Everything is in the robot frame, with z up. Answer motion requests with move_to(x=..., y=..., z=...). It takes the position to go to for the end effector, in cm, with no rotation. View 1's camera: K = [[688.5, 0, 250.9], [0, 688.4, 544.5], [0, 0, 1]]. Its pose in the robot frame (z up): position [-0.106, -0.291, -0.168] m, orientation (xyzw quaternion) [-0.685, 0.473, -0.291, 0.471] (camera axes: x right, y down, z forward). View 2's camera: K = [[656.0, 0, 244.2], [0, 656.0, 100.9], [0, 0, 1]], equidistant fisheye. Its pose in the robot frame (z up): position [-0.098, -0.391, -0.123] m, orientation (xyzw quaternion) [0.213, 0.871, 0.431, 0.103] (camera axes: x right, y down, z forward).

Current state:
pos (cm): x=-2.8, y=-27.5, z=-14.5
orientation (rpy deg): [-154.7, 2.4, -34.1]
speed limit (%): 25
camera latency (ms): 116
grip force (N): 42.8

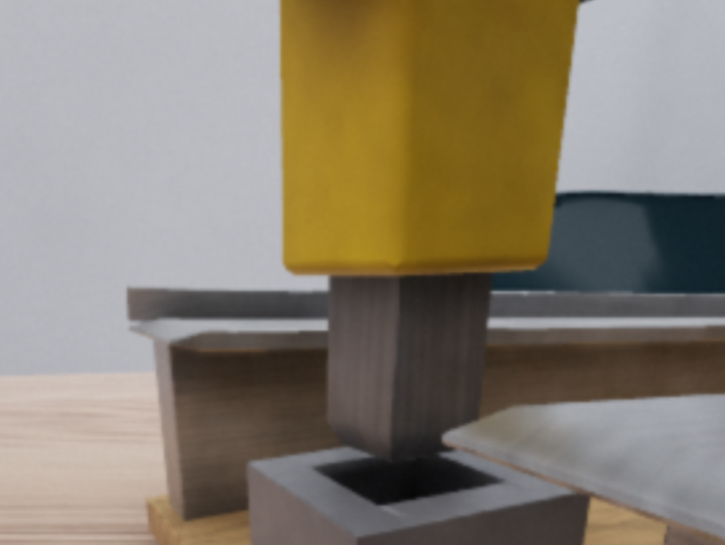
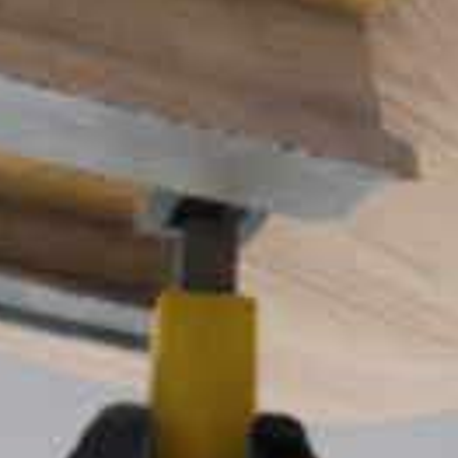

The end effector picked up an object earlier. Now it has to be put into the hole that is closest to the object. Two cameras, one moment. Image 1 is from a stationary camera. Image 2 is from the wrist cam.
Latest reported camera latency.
116 ms

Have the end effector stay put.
move_to(x=-2.8, y=-27.5, z=-14.5)
